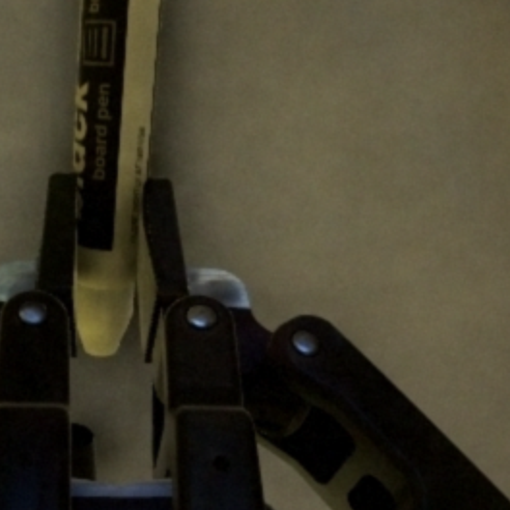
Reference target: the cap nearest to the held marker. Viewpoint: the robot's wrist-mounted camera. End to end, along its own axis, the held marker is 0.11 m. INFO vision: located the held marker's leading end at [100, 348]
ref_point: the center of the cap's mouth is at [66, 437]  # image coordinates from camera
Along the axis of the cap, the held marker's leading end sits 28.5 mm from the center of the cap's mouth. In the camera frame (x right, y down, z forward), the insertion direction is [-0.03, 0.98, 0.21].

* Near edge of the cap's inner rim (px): [66, 452]
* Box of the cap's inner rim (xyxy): [40, 423, 93, 452]
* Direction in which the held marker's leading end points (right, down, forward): [-0.06, 0.97, 0.24]
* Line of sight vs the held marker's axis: 63°
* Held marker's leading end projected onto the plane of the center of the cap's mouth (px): [97, 443]
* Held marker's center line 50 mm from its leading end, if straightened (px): [105, 147]
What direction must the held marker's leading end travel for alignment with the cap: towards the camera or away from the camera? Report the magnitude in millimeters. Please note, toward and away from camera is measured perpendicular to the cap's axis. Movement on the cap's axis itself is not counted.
Away, 2.7 mm
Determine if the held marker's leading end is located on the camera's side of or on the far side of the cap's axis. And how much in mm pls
Camera's side, 2.7 mm
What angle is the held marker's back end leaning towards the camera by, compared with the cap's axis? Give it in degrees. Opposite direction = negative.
2
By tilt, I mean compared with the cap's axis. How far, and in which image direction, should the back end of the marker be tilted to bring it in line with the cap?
2° to the left
